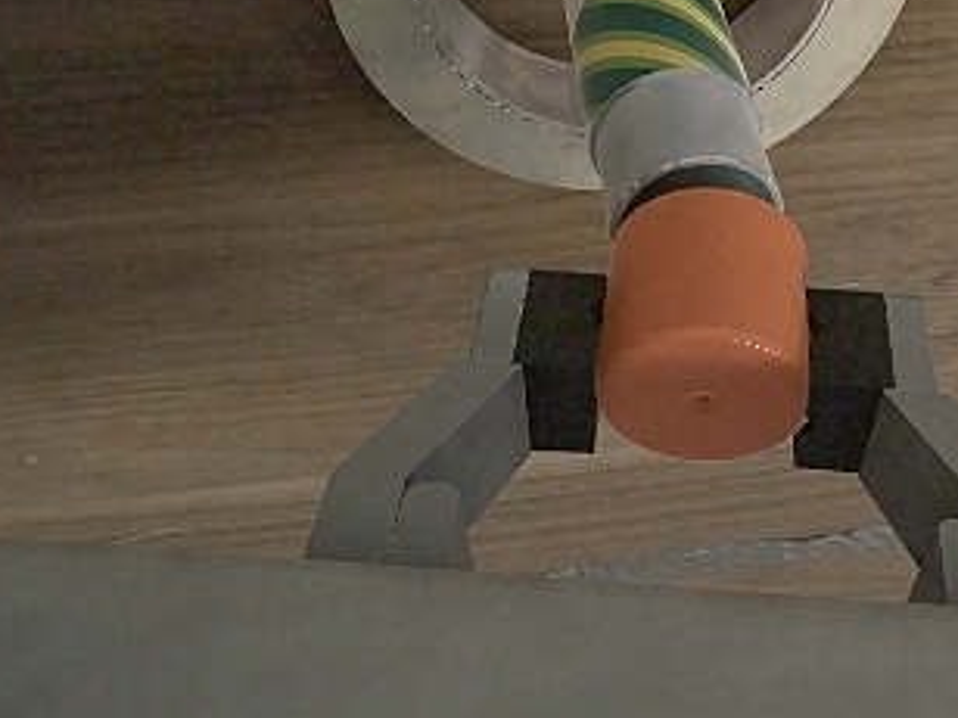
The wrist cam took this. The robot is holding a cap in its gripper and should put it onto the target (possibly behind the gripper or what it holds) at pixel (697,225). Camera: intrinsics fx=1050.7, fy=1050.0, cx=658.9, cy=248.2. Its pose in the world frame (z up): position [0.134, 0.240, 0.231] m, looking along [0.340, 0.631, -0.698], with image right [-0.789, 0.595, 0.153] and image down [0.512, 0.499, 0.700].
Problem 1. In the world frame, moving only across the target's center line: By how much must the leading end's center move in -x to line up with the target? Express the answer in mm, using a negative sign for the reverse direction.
+0.5
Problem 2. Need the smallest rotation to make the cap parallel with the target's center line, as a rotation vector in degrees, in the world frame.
[-7, -10, 0]
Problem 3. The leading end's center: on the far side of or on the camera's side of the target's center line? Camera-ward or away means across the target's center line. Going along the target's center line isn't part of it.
Far side
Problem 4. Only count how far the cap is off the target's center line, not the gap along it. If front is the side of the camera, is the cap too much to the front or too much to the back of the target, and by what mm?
Too much to the back, 1.6 mm.
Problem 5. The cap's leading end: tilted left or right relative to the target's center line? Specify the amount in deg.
12° right
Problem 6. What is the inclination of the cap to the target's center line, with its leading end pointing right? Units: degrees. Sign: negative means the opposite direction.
+12
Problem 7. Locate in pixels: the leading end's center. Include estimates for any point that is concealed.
[708, 259]
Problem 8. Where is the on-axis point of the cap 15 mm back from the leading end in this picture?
[705, 344]
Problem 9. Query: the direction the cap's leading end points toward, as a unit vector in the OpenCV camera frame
[0.06, -0.71, 0.70]
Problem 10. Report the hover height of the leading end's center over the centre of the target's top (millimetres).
5.2
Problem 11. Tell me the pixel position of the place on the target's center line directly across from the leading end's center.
[704, 252]
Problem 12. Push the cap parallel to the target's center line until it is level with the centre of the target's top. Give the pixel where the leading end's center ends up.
[701, 233]
